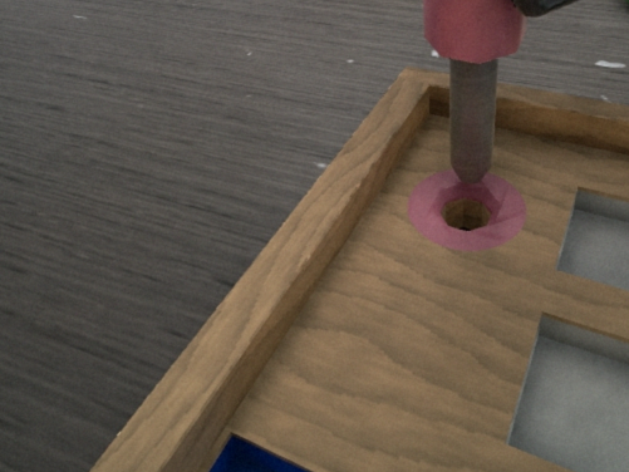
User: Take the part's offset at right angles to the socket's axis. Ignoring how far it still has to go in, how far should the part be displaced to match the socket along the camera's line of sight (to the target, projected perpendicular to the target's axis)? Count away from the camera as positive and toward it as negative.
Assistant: -6.9 mm

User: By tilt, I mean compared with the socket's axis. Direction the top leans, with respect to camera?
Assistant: Toward the camera.

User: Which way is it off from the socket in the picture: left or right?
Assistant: Right
